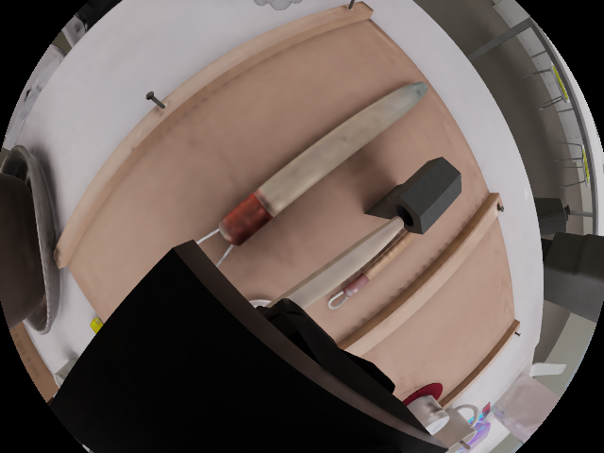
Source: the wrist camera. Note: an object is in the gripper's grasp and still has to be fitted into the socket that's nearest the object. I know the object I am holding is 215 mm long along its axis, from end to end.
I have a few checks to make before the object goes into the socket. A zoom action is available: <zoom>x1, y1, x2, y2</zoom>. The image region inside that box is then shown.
<zoom>330, 190, 430, 290</zoom>
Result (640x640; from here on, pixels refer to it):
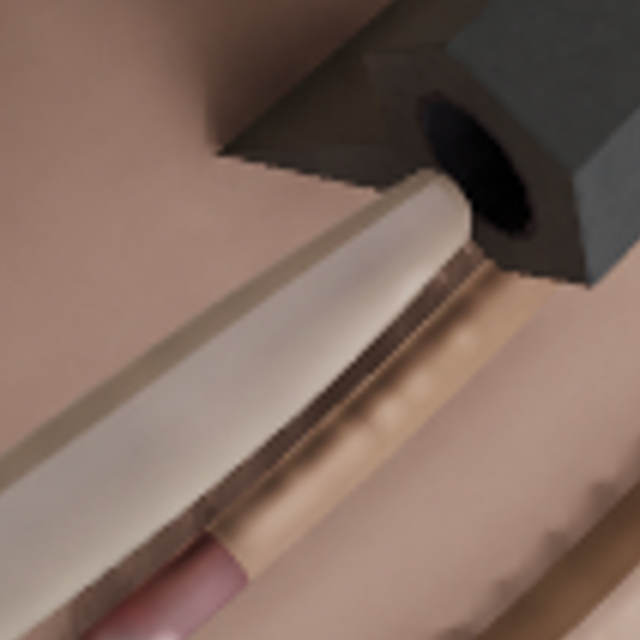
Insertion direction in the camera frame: [0.78, -0.63, 0.02]
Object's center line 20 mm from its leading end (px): (281, 339)
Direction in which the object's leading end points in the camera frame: [0.79, -0.61, -0.09]

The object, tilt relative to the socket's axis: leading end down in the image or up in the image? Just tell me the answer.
Down
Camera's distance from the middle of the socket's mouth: 12.3 cm
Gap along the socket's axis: 3 mm
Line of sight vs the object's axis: 73 degrees
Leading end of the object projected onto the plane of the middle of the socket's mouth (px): (478, 173)
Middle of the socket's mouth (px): (477, 169)
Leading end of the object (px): (455, 195)
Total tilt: 6 degrees
